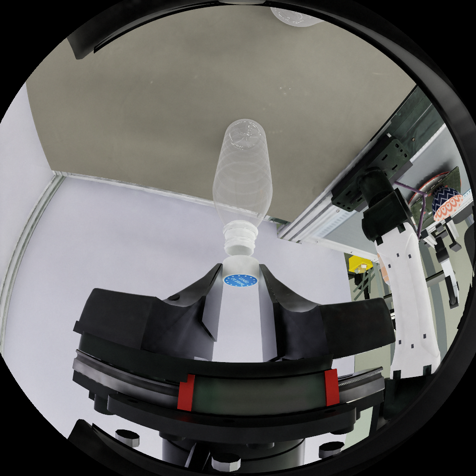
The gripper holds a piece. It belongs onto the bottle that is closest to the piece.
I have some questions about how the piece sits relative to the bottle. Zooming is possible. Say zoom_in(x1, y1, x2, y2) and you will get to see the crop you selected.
zoom_in(190, 220, 290, 320)
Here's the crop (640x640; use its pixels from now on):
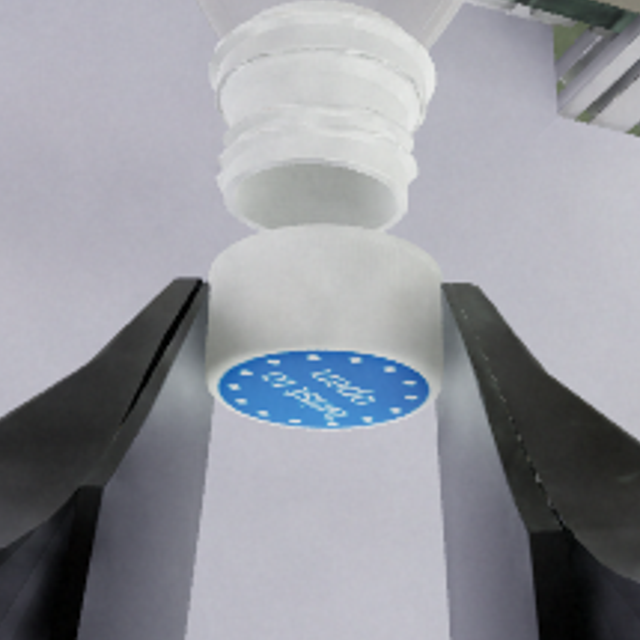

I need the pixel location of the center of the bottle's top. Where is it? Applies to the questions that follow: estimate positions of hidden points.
(315, 204)

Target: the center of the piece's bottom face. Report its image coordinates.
(325, 282)

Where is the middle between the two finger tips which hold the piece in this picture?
(325, 272)

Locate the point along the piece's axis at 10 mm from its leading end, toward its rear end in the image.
(324, 352)

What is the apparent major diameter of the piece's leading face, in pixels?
234

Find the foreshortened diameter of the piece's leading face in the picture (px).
107

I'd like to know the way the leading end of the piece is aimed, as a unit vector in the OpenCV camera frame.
[0.03, -0.81, 0.58]

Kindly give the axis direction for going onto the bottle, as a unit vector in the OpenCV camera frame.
[0.06, -0.86, 0.51]

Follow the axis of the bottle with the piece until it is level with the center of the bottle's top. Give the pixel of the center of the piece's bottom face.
(329, 206)

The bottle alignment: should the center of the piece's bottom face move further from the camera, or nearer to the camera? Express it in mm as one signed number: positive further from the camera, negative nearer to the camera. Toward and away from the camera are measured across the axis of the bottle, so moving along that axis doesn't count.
-0.1

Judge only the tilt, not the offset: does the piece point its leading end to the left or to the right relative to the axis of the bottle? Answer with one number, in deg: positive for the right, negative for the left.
-2

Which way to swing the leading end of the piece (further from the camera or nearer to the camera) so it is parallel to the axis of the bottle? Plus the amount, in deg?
5° nearer

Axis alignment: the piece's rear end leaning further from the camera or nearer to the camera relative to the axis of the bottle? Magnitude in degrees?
5° nearer

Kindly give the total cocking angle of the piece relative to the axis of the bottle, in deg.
5
